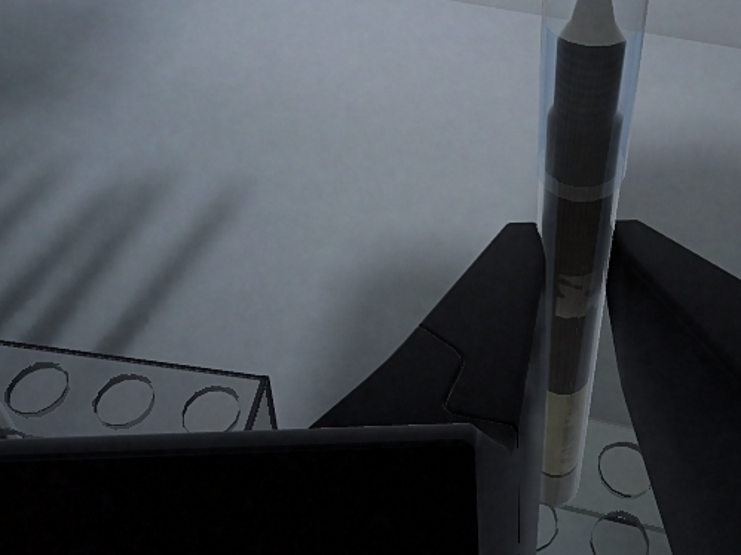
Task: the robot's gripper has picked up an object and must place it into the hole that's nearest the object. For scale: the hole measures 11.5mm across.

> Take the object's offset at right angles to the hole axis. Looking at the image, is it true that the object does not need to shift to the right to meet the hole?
Yes
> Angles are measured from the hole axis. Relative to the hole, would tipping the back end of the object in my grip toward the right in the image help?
Yes
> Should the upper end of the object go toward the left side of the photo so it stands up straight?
No
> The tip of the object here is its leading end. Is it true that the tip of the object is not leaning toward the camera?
Yes
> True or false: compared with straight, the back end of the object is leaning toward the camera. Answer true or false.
true
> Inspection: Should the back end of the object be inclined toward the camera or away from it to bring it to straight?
The back end should be inclined 2.4° away from the camera.
